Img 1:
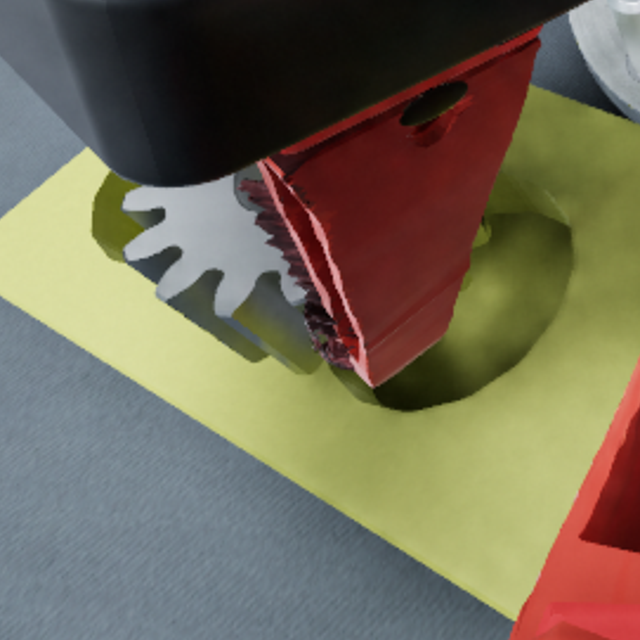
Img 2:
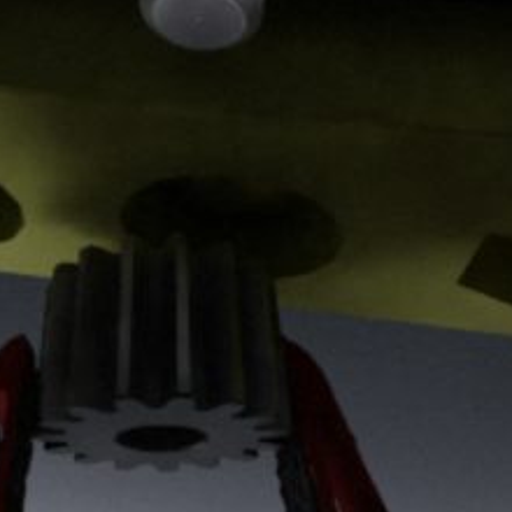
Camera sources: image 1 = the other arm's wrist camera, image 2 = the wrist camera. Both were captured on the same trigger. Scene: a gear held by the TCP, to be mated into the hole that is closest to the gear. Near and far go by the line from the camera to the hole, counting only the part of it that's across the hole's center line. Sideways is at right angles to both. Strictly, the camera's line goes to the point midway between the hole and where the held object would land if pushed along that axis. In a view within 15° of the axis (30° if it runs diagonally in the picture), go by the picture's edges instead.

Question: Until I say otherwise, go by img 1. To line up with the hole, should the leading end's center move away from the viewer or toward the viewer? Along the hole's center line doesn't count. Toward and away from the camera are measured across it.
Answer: Toward
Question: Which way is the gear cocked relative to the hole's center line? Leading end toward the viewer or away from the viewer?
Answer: Away
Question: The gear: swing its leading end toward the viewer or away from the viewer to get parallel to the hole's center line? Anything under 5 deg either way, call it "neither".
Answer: Toward
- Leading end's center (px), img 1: (358, 243)
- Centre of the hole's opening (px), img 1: (451, 280)
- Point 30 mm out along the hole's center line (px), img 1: (367, 196)
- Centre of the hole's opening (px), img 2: (229, 233)
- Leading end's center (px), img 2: (161, 287)
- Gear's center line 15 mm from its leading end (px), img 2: (161, 371)
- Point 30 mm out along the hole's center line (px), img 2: (213, 401)
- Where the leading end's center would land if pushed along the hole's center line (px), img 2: (169, 233)
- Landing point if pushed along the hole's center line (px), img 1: (390, 271)
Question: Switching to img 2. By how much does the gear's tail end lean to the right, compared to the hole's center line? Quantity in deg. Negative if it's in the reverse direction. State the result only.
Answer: +8.6
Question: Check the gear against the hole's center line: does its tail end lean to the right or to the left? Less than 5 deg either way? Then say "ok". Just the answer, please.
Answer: Right
